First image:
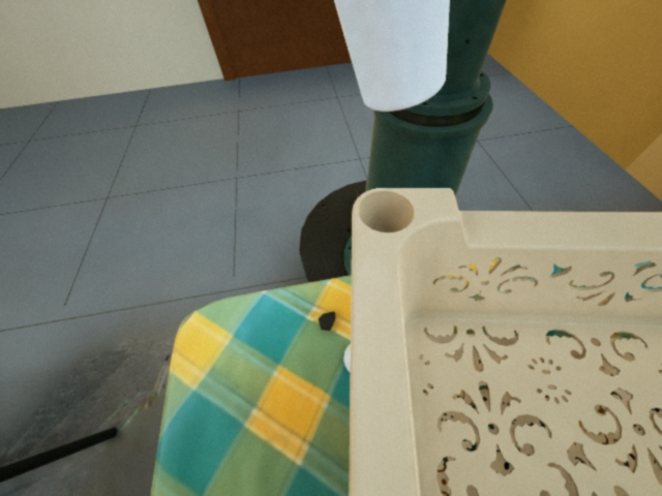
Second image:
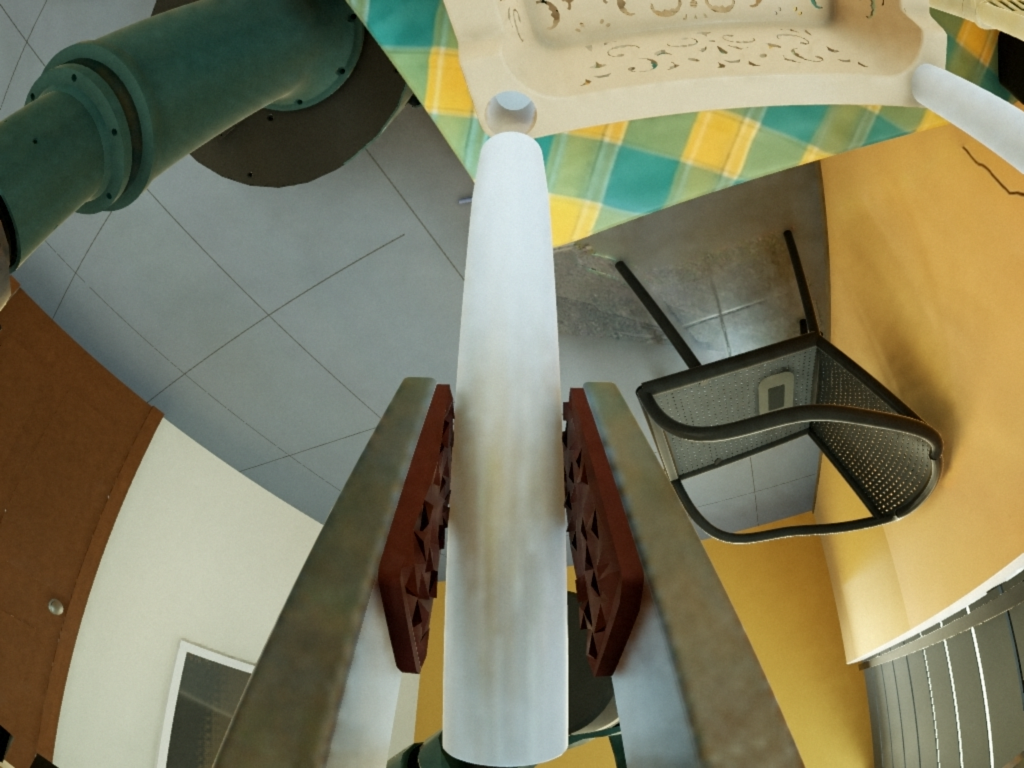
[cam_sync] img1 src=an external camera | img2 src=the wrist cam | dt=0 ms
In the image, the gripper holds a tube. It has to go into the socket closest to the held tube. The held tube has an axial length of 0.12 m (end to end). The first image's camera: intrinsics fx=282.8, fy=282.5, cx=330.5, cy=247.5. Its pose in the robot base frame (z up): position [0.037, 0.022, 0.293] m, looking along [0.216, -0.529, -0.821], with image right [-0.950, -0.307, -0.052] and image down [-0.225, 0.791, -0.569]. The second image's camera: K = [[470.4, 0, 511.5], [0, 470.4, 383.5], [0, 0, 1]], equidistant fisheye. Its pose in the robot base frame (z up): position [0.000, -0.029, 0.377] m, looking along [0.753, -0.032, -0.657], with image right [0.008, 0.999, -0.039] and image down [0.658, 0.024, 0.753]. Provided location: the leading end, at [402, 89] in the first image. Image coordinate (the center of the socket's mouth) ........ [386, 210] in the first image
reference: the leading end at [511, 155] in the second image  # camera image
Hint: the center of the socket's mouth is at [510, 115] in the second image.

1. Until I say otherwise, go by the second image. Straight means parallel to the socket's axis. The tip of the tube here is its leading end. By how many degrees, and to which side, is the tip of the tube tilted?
3.7° to the left
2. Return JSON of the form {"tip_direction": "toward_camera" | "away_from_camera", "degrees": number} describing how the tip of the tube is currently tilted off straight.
{"tip_direction": "toward_camera", "degrees": 15.1}
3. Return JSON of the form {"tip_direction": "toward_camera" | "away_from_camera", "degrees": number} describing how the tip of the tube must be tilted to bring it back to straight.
{"tip_direction": "away_from_camera", "degrees": 15.1}
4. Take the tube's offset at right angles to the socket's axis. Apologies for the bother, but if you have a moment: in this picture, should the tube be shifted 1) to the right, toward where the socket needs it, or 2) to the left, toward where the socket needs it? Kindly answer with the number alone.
2
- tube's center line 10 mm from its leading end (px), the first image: [395, 27]
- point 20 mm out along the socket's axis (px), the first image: [395, 153]
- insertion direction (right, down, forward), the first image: [0.05, 0.57, 0.82]
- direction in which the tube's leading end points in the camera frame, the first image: [0.31, 0.59, 0.75]
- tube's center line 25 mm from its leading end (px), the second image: [510, 225]
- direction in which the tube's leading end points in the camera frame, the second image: [0.01, -0.90, 0.43]
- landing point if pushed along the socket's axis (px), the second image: [515, 116]
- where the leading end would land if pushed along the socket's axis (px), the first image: [383, 214]
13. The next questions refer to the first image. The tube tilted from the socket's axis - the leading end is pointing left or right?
right
